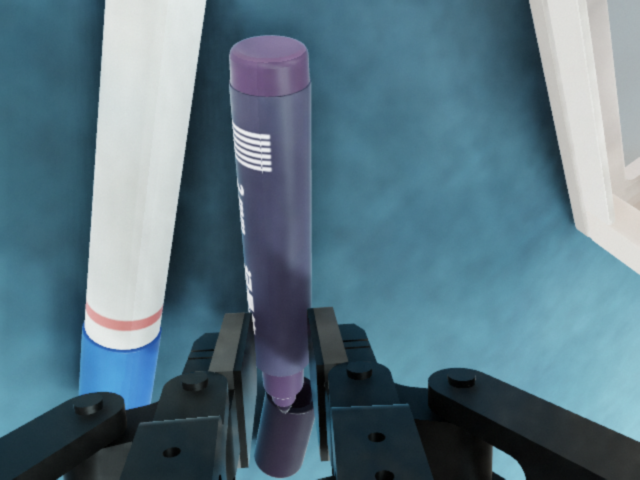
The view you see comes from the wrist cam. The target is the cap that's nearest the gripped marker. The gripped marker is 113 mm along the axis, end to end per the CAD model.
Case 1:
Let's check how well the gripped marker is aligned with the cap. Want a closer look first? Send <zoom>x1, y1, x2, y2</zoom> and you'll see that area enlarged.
<zoom>200, 300, 380, 480</zoom>
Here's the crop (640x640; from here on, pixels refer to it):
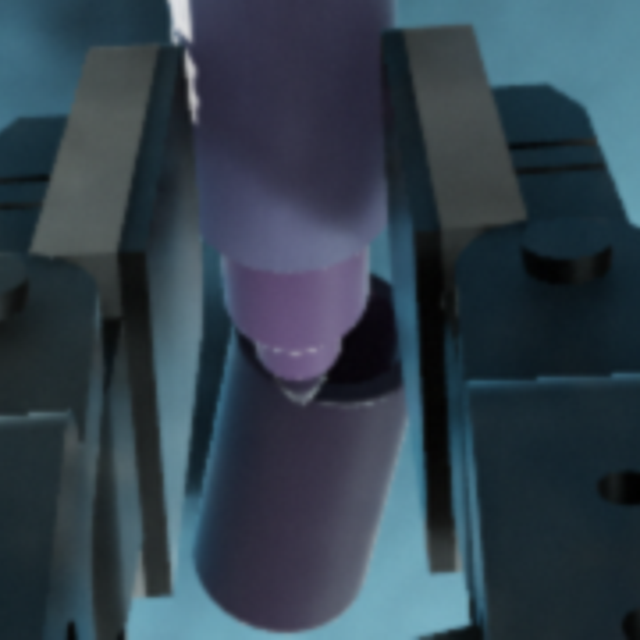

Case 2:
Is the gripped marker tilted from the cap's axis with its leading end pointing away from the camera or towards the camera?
away

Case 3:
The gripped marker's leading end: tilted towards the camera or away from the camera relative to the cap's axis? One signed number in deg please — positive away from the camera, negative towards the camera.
7

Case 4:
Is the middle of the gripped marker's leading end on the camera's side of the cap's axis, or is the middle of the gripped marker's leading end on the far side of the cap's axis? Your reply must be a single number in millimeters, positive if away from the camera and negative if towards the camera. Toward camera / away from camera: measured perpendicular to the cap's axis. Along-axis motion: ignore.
-9.5

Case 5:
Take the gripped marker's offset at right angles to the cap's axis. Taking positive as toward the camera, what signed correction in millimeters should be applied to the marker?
-9.5 mm

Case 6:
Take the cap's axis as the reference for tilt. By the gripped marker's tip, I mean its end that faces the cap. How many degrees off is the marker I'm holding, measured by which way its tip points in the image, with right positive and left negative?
9°

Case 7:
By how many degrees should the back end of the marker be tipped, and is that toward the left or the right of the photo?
9°, toward the right.

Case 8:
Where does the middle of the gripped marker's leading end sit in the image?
[300, 396]

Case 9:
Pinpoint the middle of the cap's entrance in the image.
[332, 328]

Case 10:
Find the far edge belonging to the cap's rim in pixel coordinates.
[342, 280]

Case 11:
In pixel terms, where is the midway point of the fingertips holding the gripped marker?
[288, 200]

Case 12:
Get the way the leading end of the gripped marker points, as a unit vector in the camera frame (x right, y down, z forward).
[-0.01, 0.80, 0.60]

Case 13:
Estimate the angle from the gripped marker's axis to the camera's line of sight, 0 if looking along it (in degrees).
37°

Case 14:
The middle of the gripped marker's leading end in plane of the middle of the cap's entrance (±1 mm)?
yes

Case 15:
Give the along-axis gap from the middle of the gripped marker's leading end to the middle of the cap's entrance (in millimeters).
0.8 mm

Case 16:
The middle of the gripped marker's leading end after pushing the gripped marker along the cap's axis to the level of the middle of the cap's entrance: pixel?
[299, 403]

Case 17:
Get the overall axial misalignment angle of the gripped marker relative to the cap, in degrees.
12°
